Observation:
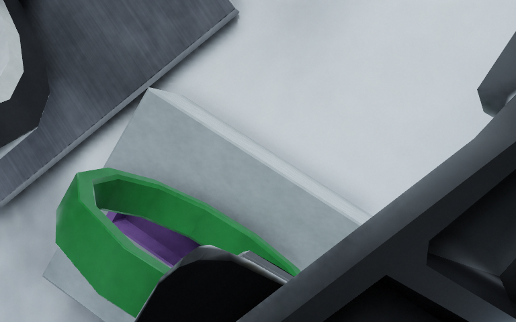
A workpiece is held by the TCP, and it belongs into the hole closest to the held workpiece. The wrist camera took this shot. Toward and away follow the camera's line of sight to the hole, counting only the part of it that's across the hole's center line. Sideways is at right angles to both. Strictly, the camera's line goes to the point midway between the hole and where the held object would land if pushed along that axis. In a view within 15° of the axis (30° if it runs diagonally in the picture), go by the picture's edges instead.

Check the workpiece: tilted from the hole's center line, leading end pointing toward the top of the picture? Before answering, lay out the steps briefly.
Leading end at [222, 233]
10 mm back along its center line: [216, 239]
If it were straight, that would be at [213, 238]
The difference has a component of 2.2 px toward the bottom of the picture
At about 3.21 px/mm, that's 2.2 / 3.21 = 0.7 mm
Its tail end leans asin(0.7 / 10) = 4° that way, so its leading end points toward the top of the picture
=> yes
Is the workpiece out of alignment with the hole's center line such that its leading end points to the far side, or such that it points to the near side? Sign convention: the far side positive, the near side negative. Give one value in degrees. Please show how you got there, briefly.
If it were straight, the workpiece would be seen about 19° from end-on
It's seen about 16° from end-on
Its tail end leans 19 - 16 = 3° to the near side, so its leading end points to the far side
=> 3
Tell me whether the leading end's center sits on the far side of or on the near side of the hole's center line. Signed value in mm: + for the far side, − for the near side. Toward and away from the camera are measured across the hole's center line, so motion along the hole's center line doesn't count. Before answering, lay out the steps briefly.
Leading end at [222, 233], hole at [191, 249]
Gap along the axis ≈ 7.2 mm
Pushed straight in, it lands at [228, 230]
Its miss has a component of 41.7 px to the near side
Scale that way ≈ 2.76 px/mm
Offset = 41.7 / 2.76 = 15.1 mm
=> -15.1
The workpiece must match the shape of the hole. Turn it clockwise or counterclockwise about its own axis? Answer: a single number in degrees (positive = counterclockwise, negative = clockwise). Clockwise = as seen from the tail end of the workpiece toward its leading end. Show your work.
Across its leading end, its midline runs from [191, 214] to [254, 253]
Matched to the hole, that would run from [191, 213] to [254, 254]
So it's rolled about 1° counterclockwise
=> -1
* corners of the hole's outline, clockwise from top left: [135, 181], [276, 277], [249, 319], [111, 222]
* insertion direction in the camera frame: [0.23, -0.02, 0.97]
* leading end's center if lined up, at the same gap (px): [184, 252]
